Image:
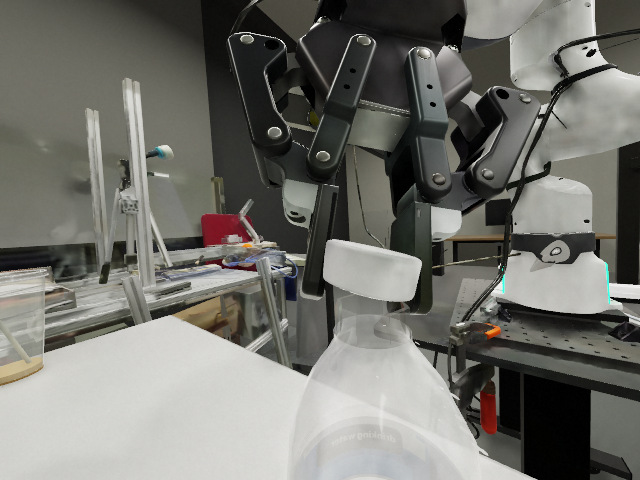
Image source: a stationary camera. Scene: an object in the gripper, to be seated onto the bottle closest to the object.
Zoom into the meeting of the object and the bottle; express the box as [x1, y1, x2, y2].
[260, 180, 440, 360]
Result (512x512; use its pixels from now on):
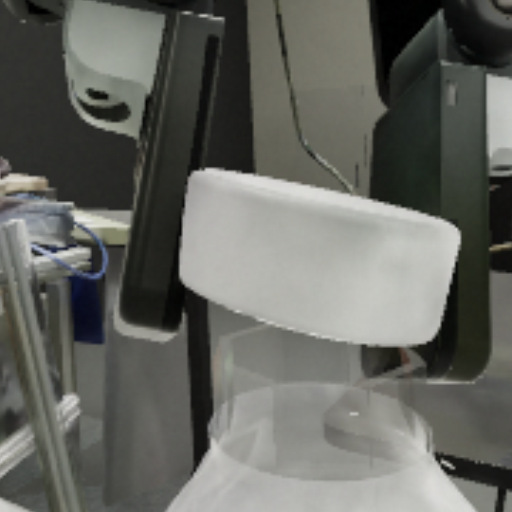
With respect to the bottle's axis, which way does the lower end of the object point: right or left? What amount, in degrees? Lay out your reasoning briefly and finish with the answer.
Lower end at [297, 298]
10 mm back along its center line: [316, 211]
If it were straight, that would be at [293, 209]
The difference has a component of 23.3 px right
At about 9.17 px/mm, that's 23.3 / 9.17 = 2.5 mm
Its back end leans asin(2.5 / 10) = 14° that way, so its lower end points left
So: 14 deg left
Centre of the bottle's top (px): [312, 349]
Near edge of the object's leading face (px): [298, 335]
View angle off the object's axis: 78 deg
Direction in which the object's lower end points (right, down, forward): [-0.20, 0.98, 0.07]
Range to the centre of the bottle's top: 7.9 cm
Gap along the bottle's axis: 6.5 mm
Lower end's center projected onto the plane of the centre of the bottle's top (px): [299, 355]
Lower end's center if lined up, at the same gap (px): [309, 293]
